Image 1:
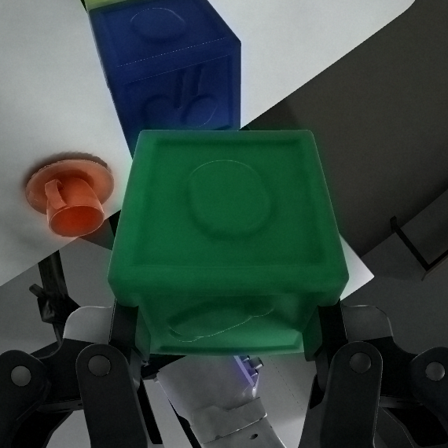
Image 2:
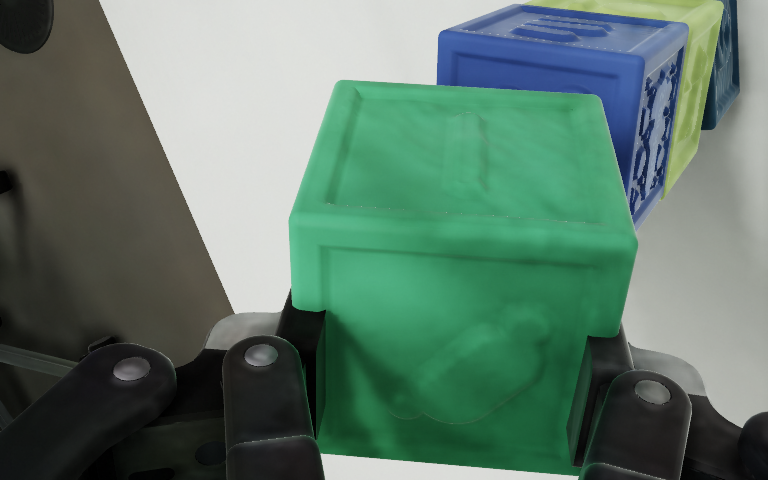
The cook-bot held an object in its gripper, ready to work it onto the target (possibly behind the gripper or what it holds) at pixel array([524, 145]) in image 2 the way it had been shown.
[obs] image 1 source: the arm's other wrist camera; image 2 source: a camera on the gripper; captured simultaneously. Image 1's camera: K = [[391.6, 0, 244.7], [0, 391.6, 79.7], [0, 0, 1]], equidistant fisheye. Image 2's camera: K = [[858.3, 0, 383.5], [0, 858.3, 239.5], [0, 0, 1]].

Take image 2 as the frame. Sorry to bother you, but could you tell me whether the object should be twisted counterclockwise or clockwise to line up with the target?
Counterclockwise

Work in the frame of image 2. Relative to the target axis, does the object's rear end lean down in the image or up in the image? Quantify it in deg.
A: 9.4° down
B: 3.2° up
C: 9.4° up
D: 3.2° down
A

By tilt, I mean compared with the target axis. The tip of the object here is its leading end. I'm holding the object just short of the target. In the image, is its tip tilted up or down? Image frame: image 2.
Up

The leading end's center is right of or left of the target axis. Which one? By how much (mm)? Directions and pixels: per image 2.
0.2 mm right

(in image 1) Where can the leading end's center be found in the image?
(225, 186)

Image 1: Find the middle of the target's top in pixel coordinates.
(184, 109)

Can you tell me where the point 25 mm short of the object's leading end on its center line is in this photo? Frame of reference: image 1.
(226, 245)

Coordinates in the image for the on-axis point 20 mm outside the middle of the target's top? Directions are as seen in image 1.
(203, 143)

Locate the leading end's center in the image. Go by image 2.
(457, 196)

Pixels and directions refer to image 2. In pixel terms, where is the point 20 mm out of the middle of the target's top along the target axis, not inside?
(494, 168)

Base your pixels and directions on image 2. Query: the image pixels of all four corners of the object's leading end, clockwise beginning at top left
(335, 75), (602, 92), (564, 301), (336, 284)

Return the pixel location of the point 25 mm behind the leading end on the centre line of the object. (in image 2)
(454, 262)

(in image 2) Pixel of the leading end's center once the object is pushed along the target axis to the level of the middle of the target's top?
(525, 145)

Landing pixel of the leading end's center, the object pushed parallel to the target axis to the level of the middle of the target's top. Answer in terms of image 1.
(184, 109)

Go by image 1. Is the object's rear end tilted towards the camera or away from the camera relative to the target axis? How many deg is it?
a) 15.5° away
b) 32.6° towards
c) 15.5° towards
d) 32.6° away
c

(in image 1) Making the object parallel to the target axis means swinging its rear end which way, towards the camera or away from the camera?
Away
